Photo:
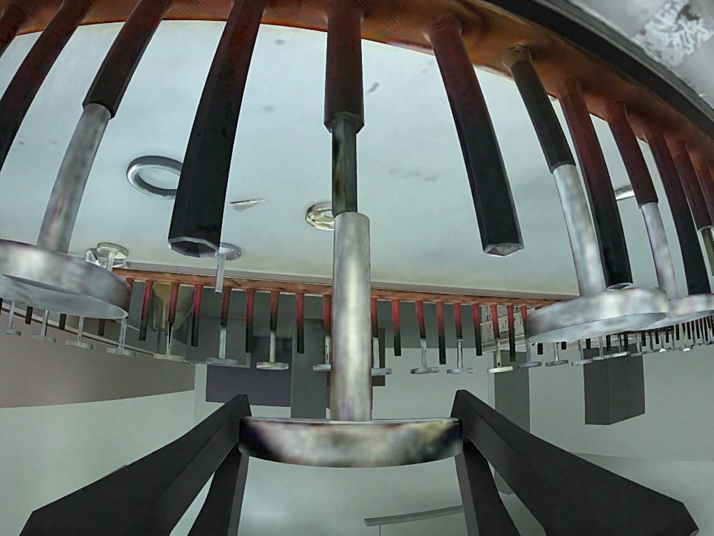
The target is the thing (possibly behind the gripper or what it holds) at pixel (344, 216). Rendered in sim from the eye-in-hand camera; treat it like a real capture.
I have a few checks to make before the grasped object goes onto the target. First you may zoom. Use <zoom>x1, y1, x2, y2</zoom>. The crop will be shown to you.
<zoom>310, 200, 420, 310</zoom>
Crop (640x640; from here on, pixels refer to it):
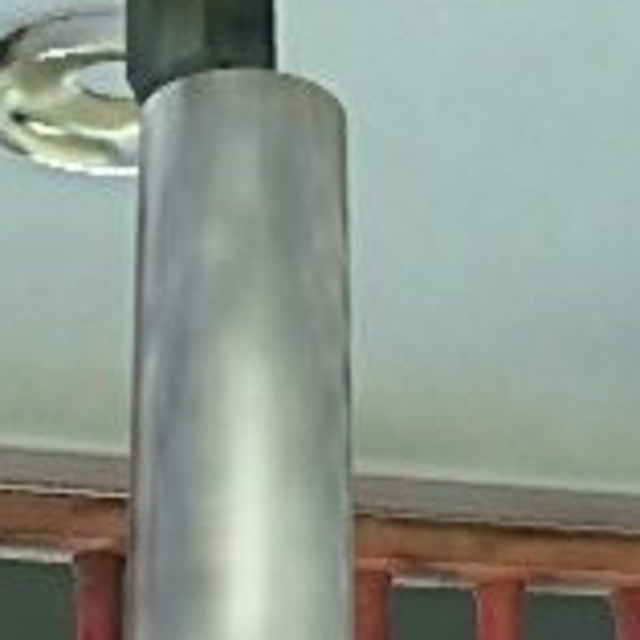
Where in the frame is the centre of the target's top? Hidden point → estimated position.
(199, 95)
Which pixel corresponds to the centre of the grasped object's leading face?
(243, 121)
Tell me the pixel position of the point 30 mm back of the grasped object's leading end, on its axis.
(239, 605)
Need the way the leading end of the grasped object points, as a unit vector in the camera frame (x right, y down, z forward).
[0.00, -0.92, 0.38]
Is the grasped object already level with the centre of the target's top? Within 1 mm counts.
Yes
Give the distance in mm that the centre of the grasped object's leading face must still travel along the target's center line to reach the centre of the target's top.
1 mm
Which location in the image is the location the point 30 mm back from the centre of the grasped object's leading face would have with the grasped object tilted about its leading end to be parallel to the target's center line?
(236, 616)
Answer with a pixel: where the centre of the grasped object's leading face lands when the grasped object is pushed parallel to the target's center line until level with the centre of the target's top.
(243, 108)
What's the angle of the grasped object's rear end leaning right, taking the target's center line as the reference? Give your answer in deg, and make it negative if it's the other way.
0
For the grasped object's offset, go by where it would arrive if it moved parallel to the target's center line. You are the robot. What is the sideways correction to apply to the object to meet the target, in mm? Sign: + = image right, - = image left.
-3 mm
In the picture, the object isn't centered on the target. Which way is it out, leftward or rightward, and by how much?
Rightward, 3 mm
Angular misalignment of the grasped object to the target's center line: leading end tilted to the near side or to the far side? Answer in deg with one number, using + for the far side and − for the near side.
5
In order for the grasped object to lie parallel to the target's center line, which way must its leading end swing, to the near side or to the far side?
Near side
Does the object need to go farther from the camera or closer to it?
Closer to the camera, by 2 mm.
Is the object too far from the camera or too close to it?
Too far from the camera, by 2 mm.
